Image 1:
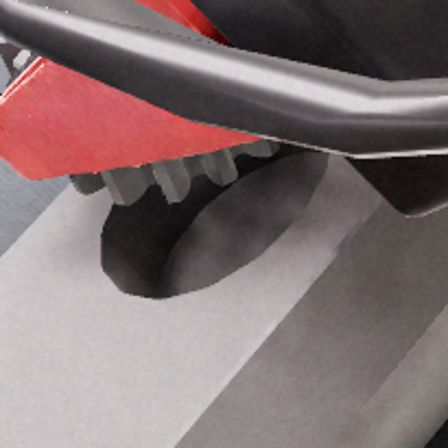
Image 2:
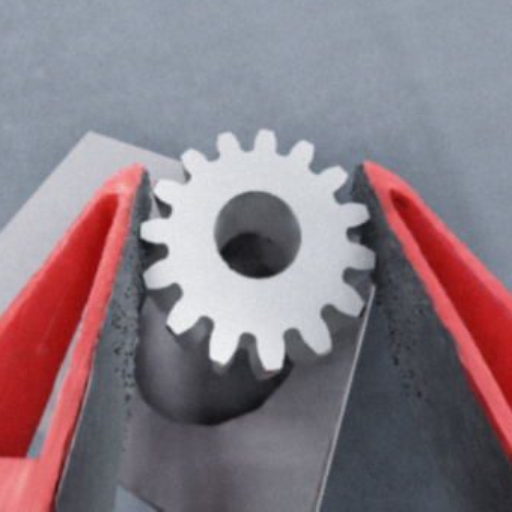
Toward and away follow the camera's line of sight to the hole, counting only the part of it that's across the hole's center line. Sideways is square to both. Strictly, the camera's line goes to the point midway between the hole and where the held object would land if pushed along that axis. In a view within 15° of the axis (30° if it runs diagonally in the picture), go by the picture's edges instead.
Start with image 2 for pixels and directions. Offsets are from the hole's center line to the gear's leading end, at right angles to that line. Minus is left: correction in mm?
-11.3 mm
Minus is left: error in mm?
11.3 mm
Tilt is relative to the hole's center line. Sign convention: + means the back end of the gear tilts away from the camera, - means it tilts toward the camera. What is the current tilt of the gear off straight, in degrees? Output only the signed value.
-15
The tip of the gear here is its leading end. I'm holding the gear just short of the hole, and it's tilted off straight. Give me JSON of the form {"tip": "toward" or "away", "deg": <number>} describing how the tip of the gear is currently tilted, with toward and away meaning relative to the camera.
{"tip": "away", "deg": 15}
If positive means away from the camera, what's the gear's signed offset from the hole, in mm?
+3.0 mm
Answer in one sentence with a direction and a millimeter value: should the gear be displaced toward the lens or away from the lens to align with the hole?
It should be displaced 3.0 mm toward the lens.
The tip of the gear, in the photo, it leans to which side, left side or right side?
left
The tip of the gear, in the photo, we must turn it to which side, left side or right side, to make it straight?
right
